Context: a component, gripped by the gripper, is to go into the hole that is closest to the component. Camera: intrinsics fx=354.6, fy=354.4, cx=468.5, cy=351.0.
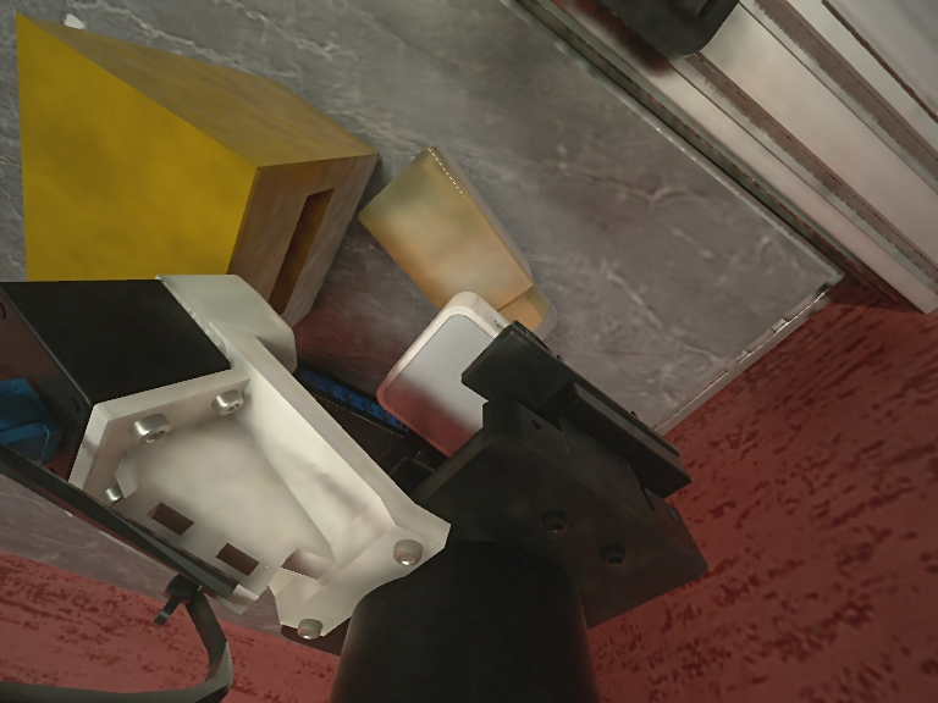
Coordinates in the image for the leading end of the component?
(415, 342)

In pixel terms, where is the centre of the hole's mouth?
(293, 263)

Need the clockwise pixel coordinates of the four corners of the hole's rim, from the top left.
(307, 195), (335, 187), (284, 312), (255, 335)

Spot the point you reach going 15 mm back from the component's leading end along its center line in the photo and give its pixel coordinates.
(440, 361)

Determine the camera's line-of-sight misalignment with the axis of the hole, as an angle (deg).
74

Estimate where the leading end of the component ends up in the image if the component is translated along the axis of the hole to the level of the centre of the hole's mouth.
(288, 267)

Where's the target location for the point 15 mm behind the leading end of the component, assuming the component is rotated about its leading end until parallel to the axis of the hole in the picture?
(442, 358)

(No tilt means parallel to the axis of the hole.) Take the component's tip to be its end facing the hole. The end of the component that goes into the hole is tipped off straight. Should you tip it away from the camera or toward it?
toward

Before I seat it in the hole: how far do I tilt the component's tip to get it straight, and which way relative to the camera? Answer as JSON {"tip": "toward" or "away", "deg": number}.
{"tip": "toward", "deg": 2}

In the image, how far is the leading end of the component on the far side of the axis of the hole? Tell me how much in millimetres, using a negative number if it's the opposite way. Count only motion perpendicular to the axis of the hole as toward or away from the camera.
-4.3

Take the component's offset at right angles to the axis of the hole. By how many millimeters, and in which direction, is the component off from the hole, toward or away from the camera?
4.3 mm toward the camera

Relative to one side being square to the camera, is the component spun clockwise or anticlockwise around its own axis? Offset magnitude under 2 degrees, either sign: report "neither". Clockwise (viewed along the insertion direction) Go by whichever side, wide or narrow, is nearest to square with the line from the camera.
Anticlockwise

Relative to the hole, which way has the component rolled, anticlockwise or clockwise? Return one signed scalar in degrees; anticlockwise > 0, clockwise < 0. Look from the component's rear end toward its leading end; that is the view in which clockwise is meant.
-2

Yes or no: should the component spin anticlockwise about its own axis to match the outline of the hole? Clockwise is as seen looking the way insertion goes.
Yes

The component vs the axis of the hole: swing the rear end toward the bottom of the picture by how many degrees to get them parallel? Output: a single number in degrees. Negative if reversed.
-8

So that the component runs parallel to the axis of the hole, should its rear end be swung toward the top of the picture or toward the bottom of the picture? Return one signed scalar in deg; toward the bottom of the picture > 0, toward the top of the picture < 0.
-8
